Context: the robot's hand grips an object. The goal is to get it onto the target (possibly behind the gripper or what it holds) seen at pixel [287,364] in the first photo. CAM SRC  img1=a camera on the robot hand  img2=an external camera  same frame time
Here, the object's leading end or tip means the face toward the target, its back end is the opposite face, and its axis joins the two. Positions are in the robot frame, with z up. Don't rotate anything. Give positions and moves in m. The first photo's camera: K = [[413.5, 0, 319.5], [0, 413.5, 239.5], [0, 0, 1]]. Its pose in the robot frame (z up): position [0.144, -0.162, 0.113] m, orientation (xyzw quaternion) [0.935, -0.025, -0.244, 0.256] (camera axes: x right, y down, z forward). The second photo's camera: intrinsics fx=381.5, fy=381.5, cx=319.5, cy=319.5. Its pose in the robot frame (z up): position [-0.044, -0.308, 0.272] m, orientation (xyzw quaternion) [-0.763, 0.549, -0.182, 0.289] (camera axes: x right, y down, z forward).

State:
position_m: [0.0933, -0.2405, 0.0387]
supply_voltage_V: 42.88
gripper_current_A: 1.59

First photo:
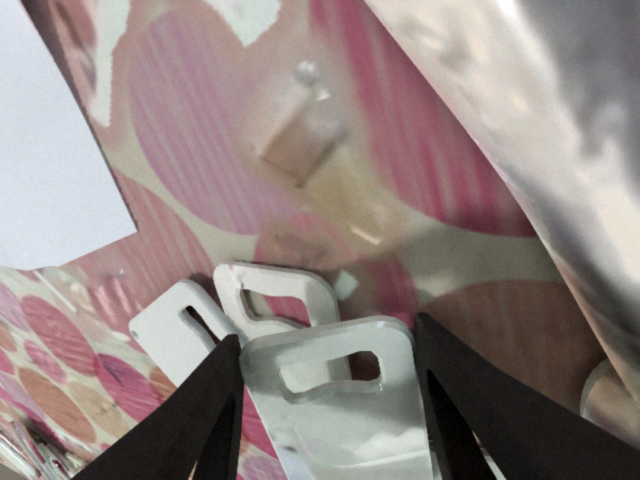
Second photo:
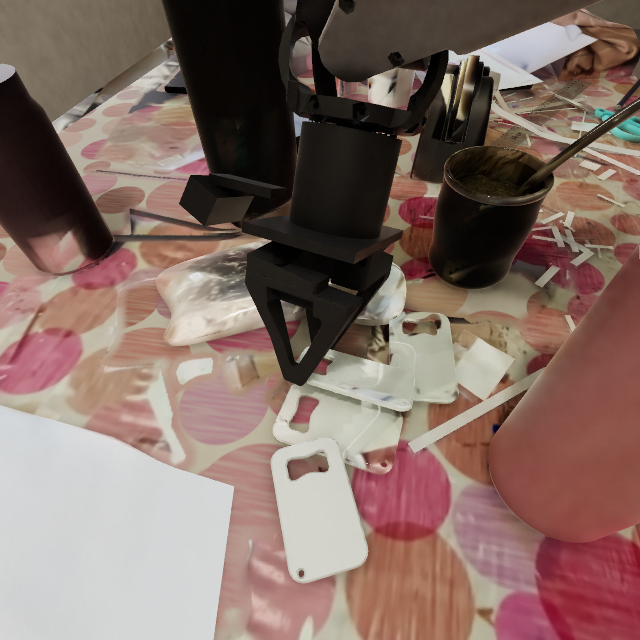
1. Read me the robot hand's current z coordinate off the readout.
0.0387 m
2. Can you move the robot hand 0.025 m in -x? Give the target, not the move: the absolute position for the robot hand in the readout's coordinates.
[0.0683, -0.2405, 0.0387]
